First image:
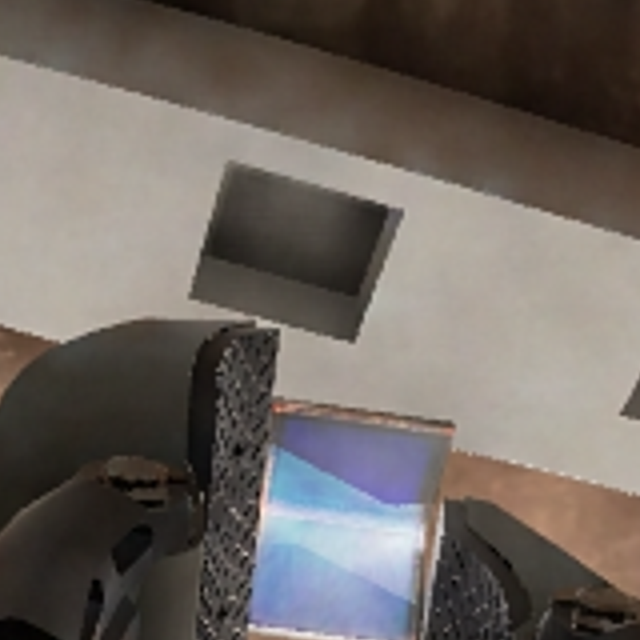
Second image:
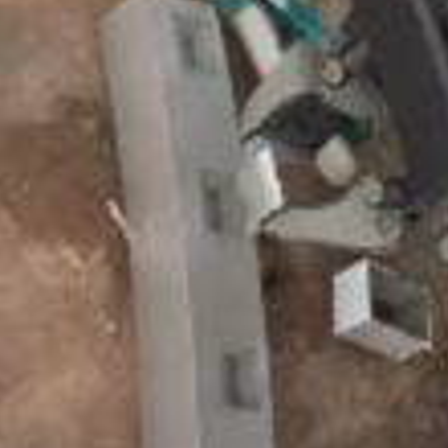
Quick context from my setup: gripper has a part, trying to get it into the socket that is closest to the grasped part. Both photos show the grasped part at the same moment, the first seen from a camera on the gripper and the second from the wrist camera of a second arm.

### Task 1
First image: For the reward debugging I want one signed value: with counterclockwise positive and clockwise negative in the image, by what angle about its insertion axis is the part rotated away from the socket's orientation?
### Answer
8°

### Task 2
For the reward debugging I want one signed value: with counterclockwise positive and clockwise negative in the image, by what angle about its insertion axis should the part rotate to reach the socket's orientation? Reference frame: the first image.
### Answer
-8°

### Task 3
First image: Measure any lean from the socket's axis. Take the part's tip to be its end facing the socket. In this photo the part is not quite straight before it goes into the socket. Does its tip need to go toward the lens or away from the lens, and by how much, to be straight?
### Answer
Away from the lens, 4°

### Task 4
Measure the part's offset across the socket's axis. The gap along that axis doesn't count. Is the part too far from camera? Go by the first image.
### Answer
Yes

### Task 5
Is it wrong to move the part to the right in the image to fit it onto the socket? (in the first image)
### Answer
Yes
